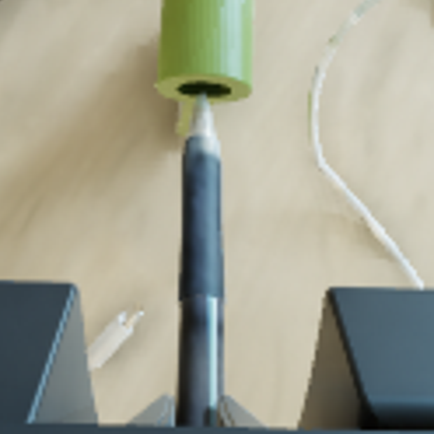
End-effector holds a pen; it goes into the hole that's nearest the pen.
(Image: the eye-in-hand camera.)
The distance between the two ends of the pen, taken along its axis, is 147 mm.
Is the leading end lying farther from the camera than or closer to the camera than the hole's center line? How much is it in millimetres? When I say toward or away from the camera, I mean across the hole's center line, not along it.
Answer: Can't tell exactly from this view: probably between 10 mm closer and 5 mm farther. I'd look again from closer, or from another side.
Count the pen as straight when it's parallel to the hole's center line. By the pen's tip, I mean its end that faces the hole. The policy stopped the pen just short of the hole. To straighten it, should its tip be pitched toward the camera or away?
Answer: Its tip should be pitched toward the camera.
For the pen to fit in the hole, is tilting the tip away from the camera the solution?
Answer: No
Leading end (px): (201, 96)
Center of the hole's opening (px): (204, 90)
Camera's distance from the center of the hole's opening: 20.4 cm
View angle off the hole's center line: 73.0 deg
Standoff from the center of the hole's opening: 2 mm
